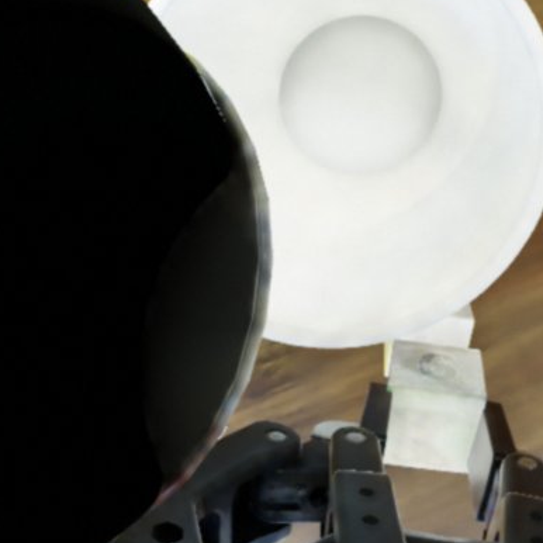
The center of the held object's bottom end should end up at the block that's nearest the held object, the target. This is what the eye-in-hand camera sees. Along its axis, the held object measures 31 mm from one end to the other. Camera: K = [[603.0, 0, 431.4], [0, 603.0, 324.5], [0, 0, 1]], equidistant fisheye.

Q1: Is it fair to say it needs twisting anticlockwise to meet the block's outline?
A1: No
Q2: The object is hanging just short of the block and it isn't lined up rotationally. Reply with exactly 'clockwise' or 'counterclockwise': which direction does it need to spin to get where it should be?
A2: clockwise
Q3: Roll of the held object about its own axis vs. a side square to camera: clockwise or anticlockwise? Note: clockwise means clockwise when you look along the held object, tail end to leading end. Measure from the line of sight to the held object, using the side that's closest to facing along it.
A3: Clockwise
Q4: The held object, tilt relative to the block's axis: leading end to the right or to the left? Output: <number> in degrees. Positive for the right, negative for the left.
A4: 4
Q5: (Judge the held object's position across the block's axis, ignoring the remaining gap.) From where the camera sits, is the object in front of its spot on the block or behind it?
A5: behind
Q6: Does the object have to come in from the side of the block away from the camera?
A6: Yes
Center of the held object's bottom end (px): (431, 380)
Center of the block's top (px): (428, 349)
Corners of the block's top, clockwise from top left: (396, 308), (476, 320), (458, 388), (383, 377)
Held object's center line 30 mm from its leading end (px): (429, 430)
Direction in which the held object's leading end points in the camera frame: [0.02, -0.43, 0.90]
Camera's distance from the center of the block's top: 22.4 cm
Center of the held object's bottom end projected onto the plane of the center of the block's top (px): (428, 356)
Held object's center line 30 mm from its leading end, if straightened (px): (437, 431)
